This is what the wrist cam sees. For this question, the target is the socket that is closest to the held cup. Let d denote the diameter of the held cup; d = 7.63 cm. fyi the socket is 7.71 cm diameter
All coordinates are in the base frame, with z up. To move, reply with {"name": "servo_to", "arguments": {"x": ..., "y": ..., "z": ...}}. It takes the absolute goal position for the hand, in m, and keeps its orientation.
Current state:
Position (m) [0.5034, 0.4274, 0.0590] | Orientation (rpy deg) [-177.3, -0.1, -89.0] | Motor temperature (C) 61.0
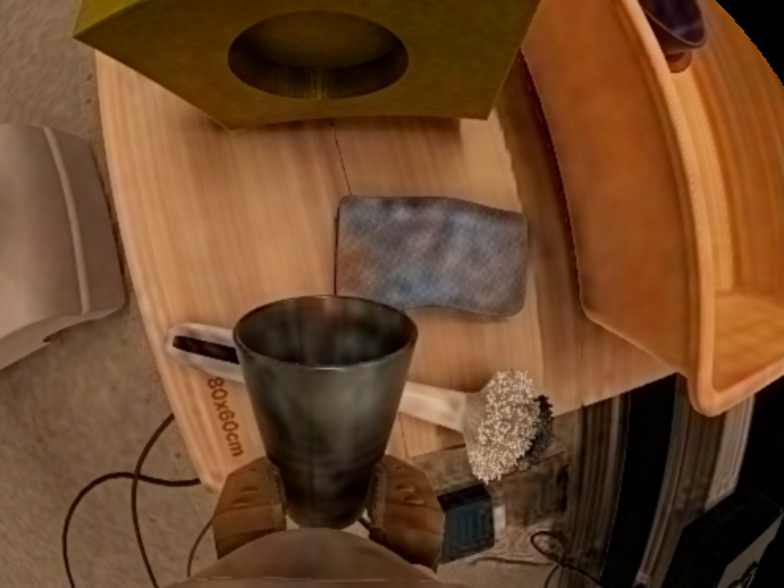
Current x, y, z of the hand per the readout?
[0.5034, 0.4274, 0.0590]
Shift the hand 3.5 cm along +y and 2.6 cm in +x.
{"name": "servo_to", "arguments": {"x": 0.5294, "y": 0.4624, "z": 0.0590}}
